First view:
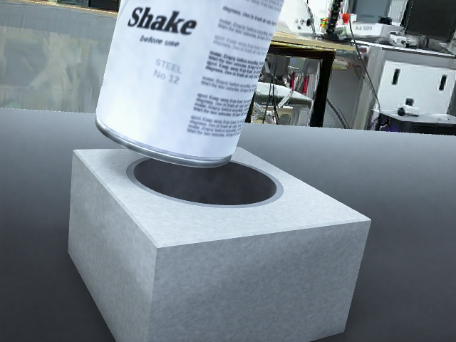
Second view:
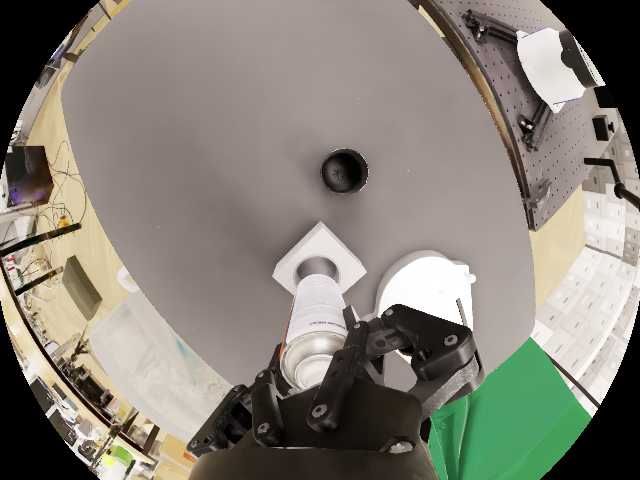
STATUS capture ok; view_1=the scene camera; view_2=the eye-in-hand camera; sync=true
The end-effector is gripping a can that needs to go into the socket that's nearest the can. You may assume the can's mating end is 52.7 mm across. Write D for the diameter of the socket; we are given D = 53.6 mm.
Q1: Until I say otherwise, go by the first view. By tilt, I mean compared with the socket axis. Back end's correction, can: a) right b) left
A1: b
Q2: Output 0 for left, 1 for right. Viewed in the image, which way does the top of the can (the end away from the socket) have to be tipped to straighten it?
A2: 0
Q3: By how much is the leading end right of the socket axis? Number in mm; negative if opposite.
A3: -17.0
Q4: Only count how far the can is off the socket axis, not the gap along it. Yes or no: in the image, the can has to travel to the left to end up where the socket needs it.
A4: No
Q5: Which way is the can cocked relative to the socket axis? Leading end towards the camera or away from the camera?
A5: Away
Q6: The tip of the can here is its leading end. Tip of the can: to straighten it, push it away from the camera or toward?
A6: Toward
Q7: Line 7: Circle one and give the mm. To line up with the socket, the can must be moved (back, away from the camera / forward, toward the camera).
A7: Forward, toward the camera, 4.9 mm
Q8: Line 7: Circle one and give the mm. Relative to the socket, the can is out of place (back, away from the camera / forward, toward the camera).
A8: Back, away from the camera, 4.9 mm
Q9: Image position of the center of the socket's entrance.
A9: (205, 177)
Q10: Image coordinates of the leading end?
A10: (164, 138)
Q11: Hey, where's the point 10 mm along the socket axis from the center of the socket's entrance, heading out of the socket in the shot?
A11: (209, 151)
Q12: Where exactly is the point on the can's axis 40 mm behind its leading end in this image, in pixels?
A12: (194, 33)
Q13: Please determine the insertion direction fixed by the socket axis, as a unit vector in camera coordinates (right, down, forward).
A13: [-0.14, 0.94, 0.30]
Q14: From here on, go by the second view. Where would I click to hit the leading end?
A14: (317, 294)
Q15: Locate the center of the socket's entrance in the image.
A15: (317, 277)
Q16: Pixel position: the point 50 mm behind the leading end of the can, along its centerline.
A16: (318, 310)
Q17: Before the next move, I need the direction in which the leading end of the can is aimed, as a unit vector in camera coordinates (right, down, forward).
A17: [-0.02, -0.09, 1.00]
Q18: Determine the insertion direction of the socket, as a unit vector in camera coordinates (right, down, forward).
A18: [-0.04, -0.25, 0.97]
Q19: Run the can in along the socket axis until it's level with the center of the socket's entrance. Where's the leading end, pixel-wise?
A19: (317, 290)
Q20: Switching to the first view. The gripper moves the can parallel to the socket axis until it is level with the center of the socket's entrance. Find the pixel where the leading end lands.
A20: (161, 168)
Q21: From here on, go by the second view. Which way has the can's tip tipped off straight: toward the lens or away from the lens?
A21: Away from the lens, by 9°.
